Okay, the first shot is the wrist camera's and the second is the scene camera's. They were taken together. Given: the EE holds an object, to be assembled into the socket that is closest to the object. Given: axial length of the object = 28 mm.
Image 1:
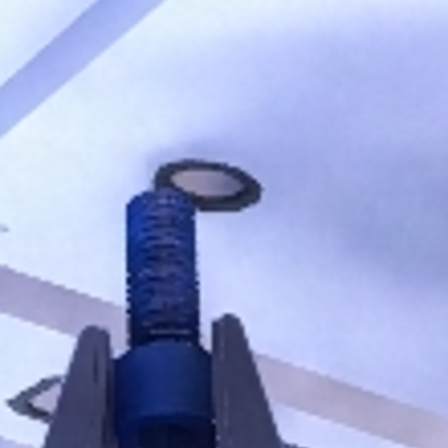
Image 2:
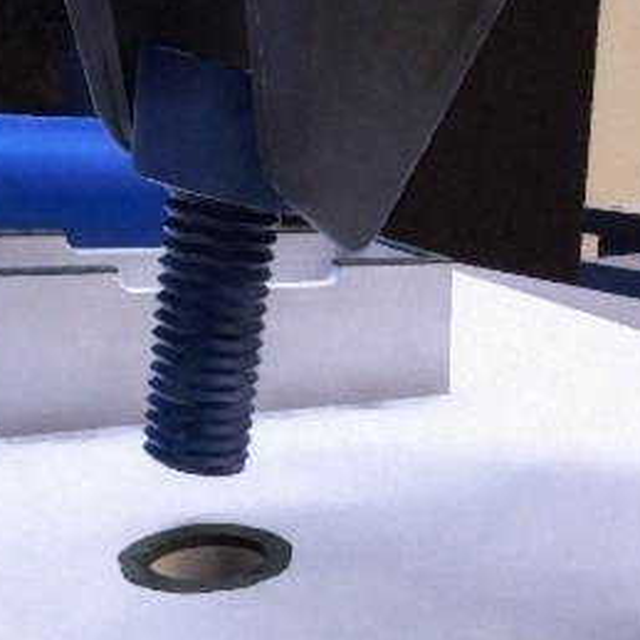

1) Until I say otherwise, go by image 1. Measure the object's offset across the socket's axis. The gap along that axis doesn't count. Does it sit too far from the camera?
No.
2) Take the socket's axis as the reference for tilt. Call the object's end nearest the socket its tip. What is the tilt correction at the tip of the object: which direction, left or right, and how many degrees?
Right, 9°
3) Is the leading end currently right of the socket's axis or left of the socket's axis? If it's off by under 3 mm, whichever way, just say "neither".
left
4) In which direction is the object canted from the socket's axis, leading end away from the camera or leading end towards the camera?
away
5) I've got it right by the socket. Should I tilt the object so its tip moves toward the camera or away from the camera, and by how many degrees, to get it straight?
Tip toward the camera, 7°
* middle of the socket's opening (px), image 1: (207, 187)
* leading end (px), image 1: (160, 207)
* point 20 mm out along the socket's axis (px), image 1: (187, 348)
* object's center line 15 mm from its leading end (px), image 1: (164, 326)
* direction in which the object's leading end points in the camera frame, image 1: [-0.05, -0.73, 0.68]
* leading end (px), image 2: (195, 459)
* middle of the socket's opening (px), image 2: (207, 555)
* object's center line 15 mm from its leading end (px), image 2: (216, 265)
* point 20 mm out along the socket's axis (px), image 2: (180, 282)
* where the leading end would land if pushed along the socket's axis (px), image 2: (202, 524)
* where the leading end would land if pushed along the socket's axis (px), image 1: (166, 164)
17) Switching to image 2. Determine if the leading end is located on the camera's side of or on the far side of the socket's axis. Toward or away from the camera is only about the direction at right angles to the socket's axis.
far side
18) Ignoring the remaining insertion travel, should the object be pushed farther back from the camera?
No.
